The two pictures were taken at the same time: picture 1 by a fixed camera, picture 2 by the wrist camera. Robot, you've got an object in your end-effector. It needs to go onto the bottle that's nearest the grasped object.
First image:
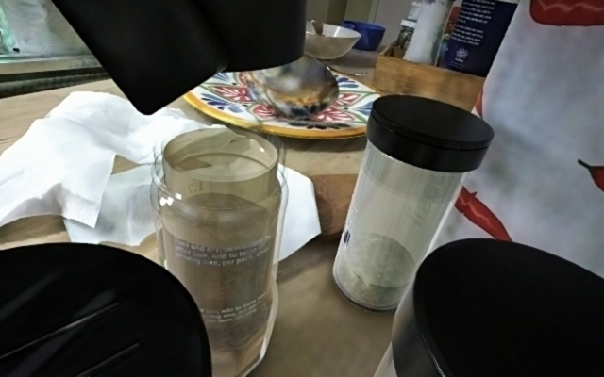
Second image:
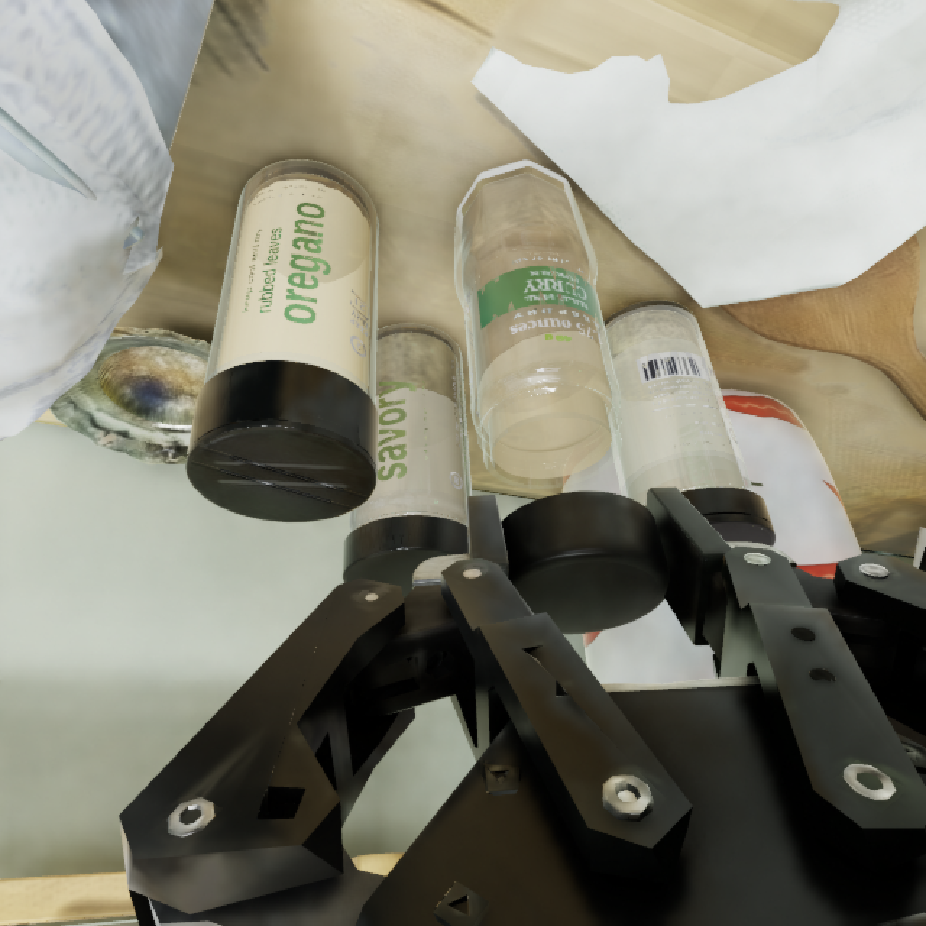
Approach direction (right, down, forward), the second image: [-0.06, -0.84, 0.54]
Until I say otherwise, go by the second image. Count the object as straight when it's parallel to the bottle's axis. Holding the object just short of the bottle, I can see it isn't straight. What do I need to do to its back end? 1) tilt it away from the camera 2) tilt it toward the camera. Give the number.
1
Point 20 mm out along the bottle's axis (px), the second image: (562, 519)
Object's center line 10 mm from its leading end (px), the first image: (219, 6)
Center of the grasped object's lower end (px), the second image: (572, 538)
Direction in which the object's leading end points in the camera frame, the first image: [-0.03, 0.83, 0.56]
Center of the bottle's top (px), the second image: (552, 454)
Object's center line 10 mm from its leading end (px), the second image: (578, 573)
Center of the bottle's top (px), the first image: (222, 145)
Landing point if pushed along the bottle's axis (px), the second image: (559, 452)
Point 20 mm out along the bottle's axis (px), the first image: (223, 75)
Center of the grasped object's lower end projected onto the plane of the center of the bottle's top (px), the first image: (223, 142)
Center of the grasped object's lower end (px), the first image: (223, 51)
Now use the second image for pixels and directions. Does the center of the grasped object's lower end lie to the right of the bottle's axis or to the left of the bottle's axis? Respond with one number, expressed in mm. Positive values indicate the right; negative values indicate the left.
1.9
